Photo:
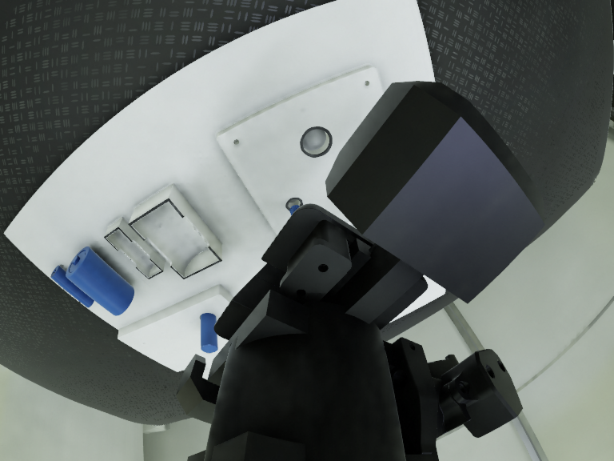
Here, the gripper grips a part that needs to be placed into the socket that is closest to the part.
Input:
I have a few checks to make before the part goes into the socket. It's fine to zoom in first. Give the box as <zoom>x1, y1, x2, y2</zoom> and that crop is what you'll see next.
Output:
<zoom>230, 150, 330, 250</zoom>
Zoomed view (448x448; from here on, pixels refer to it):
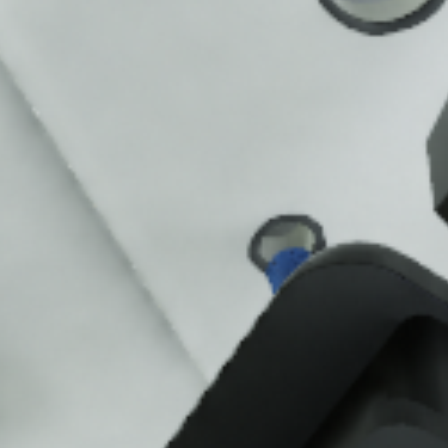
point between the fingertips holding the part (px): (349, 353)
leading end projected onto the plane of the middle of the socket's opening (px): (274, 220)
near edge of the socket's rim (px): (279, 224)
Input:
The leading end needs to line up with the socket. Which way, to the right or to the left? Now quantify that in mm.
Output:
0.6 mm right
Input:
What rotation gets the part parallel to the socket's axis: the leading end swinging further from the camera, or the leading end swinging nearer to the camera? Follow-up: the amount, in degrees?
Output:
Unclear from this view: probably between 18 degrees nearer and 12 degrees further. A closer look or another angle would help.
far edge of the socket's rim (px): (295, 267)
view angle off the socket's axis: 35 degrees
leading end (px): (291, 268)
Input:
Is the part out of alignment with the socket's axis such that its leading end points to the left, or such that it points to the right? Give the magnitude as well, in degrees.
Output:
Hard to tell from this view: probably between 28 degrees left and 2 degrees right. I'd look again from closer, or from another side.
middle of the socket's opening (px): (287, 246)
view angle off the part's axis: 42 degrees
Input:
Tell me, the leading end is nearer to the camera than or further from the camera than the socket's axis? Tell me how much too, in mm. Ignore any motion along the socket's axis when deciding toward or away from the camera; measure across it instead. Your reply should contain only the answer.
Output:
5.7 mm nearer
